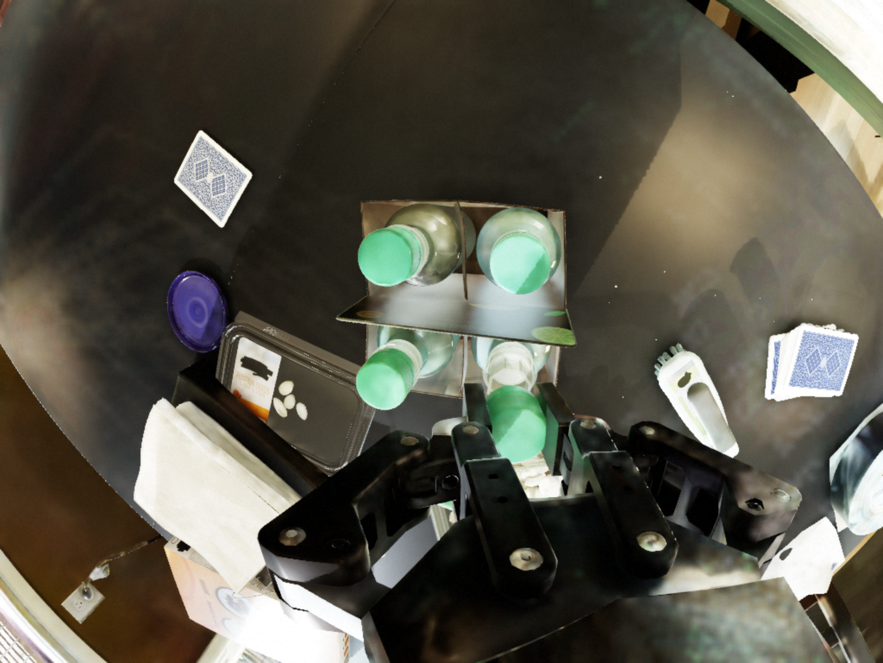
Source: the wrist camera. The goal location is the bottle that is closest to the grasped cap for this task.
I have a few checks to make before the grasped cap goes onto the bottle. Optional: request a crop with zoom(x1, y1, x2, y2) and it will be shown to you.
zoom(430, 340, 570, 480)
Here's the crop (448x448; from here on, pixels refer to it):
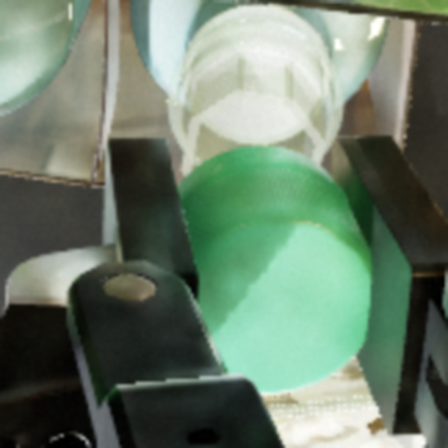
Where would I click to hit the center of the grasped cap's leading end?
[254, 233]
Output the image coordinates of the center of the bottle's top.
[253, 156]
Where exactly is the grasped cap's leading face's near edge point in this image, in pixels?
[258, 144]
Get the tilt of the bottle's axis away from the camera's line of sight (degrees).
24 degrees
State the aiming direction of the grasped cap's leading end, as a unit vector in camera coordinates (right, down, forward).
[0.01, -0.26, 0.97]
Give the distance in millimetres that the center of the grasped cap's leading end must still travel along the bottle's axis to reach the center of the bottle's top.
17.0 mm
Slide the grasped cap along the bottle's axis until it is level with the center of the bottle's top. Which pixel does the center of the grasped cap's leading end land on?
[256, 178]
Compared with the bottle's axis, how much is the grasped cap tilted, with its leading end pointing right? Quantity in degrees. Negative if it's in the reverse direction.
-9
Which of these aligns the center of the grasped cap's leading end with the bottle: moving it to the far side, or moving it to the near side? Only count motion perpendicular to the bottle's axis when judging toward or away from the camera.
Near side
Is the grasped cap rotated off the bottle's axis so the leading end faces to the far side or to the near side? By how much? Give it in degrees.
Far side, 1 degree
